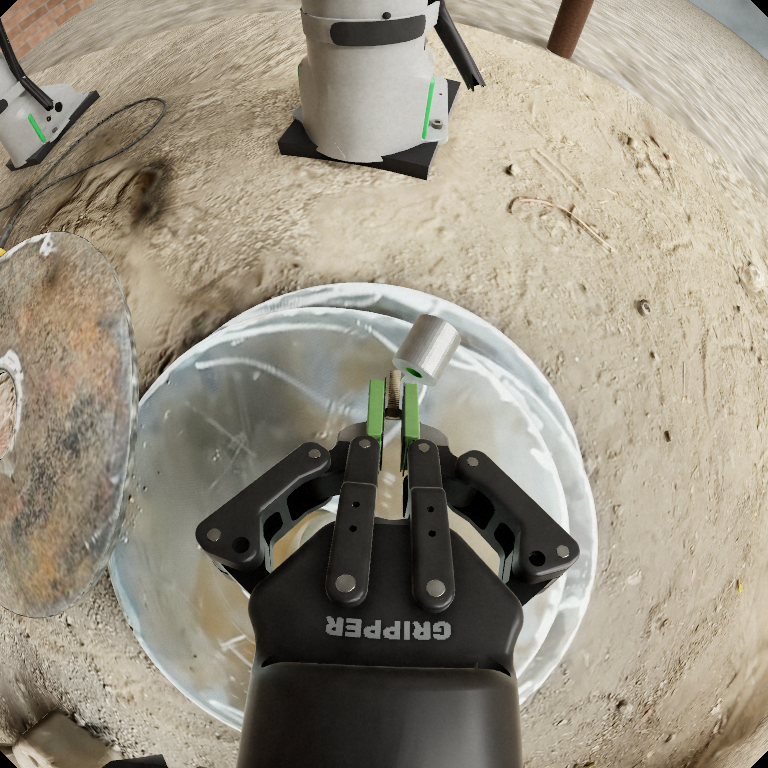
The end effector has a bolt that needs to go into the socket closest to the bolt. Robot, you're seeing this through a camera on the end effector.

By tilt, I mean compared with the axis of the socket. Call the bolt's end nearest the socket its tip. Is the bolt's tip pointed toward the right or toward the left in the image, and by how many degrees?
Toward the left, 26°
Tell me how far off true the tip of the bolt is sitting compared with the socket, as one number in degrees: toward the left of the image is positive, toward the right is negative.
26°
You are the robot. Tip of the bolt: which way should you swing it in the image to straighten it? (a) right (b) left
a
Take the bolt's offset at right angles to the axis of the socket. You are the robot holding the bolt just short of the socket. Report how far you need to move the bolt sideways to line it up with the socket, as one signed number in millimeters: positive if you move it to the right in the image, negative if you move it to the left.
+8.5 mm
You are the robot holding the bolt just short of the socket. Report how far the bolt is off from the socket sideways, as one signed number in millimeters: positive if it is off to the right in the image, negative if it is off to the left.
-8.5 mm
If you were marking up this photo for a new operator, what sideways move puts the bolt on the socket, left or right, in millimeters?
Right, 8.5 mm
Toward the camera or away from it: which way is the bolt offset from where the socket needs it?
Away
